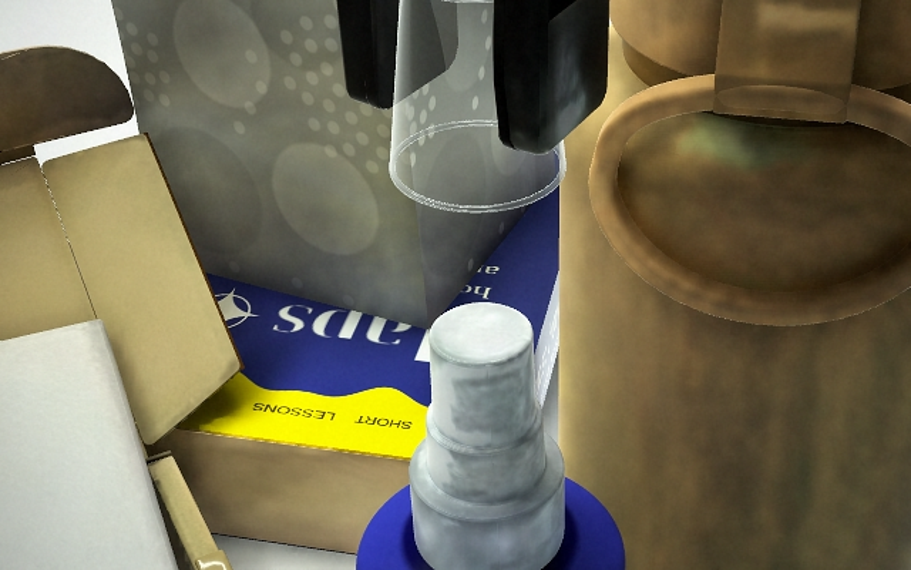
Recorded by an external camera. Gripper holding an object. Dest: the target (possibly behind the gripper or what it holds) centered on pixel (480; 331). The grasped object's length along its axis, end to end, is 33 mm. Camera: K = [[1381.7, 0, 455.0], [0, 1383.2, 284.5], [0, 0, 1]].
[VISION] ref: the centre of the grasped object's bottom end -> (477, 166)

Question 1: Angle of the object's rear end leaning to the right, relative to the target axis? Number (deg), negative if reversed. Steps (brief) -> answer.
Bottom at (477, 166)
20 mm back along its center line: (476, 48)
If it were straight, that would be at (473, 49)
The difference has a component of 2.9 px to the right
At about 6.8 px/mm, that's 2.9 / 6.8 = 0.4 mm
Its rear end leans asin(0.4 / 20) = 1° that way, so its bottom points to the left
=> 1
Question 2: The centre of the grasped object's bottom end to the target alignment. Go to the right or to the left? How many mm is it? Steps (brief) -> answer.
Bottom at (477, 166), target at (480, 331)
Gap along the axis ≈ 30.4 mm
Pushed straight on, it lands at (483, 322)
Its miss has a component of 2.8 px to the right
Scale that way ≈ 5.97 px/mm
Offset = 2.8 / 5.97 = 0.5 mm
=> 0.5 mm left
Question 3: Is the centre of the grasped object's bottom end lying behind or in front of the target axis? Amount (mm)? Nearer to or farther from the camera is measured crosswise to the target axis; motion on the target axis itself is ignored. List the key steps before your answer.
Bottom at (477, 166), target at (480, 331)
Gap along the axis ≈ 30.4 mm
Pushed straight on, it lands at (483, 322)
Its miss has a component of 8.8 px away from the viewer
Scale that way ≈ 3.62 px/mm
Offset = 8.8 / 3.62 = 2.4 mm
=> 2.4 mm behind
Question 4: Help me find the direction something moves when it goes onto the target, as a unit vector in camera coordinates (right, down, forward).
[0.04, 0.81, 0.58]
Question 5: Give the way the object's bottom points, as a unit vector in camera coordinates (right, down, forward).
[0.02, 0.82, 0.57]
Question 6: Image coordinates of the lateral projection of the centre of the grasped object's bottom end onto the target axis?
(474, 174)
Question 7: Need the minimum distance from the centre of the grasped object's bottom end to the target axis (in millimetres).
2.5
